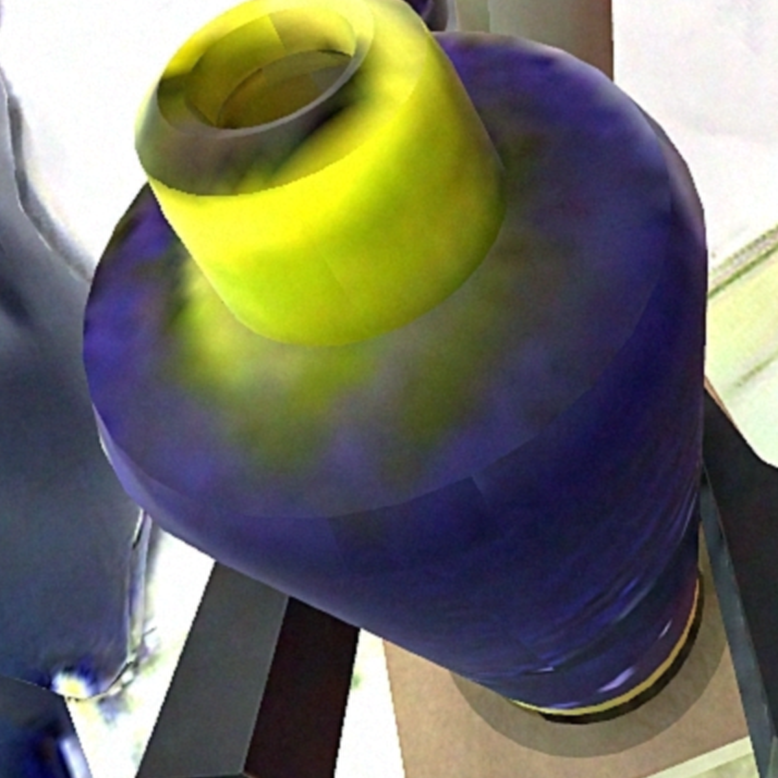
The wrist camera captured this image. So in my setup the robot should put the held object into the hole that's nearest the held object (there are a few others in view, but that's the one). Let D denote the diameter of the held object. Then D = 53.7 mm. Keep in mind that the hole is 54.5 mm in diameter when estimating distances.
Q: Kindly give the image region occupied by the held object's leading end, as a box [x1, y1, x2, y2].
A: [443, 453, 698, 713]
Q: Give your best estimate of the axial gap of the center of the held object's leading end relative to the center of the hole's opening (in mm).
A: 7.0 mm
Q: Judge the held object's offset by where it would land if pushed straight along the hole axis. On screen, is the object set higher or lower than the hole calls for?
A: higher
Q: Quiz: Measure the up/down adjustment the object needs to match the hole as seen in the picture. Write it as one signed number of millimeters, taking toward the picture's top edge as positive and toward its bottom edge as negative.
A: -0.7 mm
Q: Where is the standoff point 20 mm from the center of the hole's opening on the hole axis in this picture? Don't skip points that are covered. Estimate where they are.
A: (551, 555)
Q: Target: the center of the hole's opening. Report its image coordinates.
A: (575, 584)
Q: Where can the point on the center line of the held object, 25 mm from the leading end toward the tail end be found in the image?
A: (547, 539)
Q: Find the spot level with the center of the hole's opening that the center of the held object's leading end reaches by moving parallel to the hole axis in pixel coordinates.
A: (574, 581)
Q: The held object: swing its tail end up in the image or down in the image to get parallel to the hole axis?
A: Up
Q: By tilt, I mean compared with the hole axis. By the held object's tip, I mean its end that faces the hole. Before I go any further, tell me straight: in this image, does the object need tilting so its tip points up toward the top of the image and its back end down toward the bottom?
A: No
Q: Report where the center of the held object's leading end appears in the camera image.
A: (566, 571)
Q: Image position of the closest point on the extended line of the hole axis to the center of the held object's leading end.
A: (567, 574)
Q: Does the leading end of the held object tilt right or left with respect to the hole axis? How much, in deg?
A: Left, 6°
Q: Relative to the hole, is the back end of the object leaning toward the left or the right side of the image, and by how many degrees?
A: Toward the right side, 6 degrees
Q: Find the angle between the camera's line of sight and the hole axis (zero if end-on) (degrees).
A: 21°
